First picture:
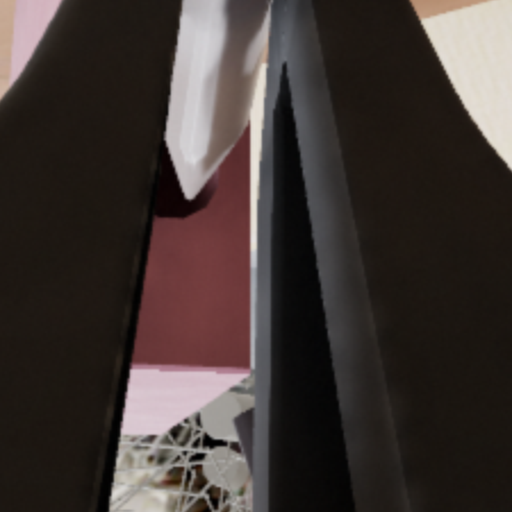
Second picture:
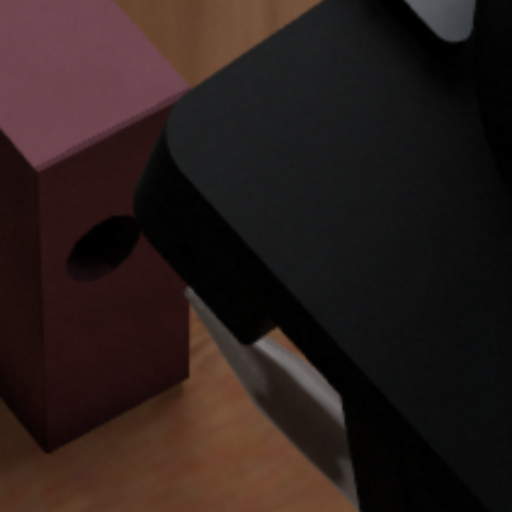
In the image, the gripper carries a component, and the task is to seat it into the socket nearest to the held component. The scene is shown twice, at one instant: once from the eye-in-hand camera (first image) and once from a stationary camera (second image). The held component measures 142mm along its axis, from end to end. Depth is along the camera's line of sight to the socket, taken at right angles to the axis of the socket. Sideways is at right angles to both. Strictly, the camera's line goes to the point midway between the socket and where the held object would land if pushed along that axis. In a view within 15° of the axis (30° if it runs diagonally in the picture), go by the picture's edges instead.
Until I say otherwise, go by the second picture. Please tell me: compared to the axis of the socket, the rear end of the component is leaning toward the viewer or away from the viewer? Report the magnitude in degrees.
13 deg away
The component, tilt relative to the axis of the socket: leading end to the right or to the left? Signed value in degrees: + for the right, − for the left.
-4
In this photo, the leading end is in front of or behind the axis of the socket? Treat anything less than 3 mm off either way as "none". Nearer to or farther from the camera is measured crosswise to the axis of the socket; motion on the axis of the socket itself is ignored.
In front
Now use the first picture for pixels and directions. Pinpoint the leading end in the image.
(189, 195)
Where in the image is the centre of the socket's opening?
(171, 169)
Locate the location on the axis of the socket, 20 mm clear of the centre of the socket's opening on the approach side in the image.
(219, 108)
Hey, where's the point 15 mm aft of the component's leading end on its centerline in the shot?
(202, 118)
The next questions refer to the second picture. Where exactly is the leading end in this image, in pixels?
(186, 290)
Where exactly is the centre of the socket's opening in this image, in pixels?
(103, 248)
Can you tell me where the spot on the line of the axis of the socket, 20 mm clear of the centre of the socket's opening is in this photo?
(198, 361)
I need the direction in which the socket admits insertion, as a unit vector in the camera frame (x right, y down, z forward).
[-0.55, -0.66, 0.51]
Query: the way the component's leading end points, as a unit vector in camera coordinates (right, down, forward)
[-0.67, -0.68, 0.30]
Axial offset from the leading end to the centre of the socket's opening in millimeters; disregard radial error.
15.1 mm
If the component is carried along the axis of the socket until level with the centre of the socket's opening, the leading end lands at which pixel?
(113, 205)
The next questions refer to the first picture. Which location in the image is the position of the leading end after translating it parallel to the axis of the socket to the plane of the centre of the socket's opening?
(155, 235)
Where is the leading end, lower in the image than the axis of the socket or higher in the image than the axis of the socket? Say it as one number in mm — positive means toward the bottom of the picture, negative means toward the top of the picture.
+7.1
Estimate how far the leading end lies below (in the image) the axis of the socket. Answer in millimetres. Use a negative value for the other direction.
+7.1
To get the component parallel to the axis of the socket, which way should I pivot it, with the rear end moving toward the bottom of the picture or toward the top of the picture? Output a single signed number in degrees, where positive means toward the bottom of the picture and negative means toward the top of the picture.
+10
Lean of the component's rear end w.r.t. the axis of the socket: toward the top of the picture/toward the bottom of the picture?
Up
